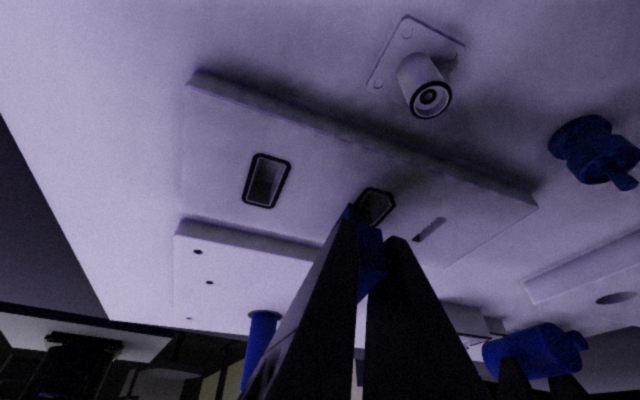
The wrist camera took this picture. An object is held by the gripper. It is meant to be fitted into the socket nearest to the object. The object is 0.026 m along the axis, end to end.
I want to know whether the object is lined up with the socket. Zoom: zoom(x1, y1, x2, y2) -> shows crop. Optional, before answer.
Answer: zoom(310, 150, 460, 300)
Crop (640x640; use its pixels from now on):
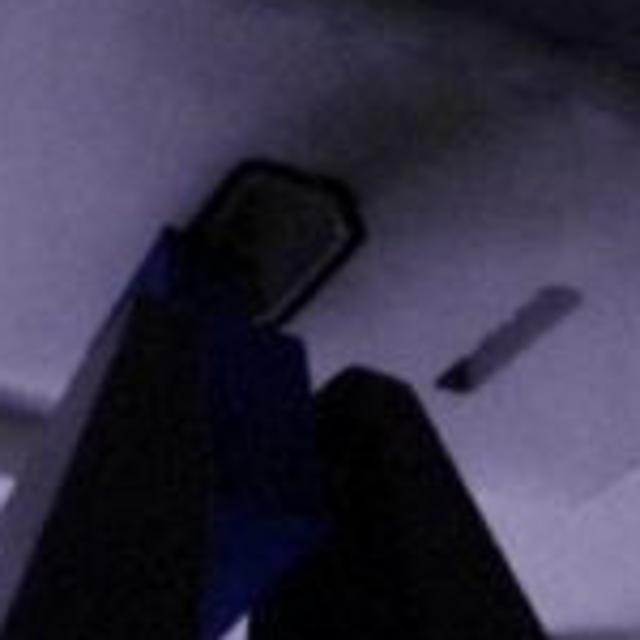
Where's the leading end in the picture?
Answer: (166, 306)
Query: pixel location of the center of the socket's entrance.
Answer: (251, 265)
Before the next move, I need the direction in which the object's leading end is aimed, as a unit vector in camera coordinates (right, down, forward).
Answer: [0.06, -0.66, 0.75]
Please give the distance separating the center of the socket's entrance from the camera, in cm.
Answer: 9.7 cm
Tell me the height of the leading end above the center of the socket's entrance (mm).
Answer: 1
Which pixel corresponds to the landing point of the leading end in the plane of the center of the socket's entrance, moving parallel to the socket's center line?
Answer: (165, 294)
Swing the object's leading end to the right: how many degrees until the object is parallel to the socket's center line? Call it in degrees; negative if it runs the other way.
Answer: -2
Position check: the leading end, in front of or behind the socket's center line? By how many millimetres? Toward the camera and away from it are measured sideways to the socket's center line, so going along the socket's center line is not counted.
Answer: 3 mm behind
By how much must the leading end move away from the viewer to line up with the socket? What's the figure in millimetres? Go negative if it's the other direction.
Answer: -3
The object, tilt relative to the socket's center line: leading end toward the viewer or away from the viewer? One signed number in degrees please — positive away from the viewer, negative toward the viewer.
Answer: 8
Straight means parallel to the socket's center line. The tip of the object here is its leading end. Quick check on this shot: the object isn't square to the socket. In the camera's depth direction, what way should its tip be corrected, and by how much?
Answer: Toward the camera, 8°
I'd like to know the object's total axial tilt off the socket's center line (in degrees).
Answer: 8
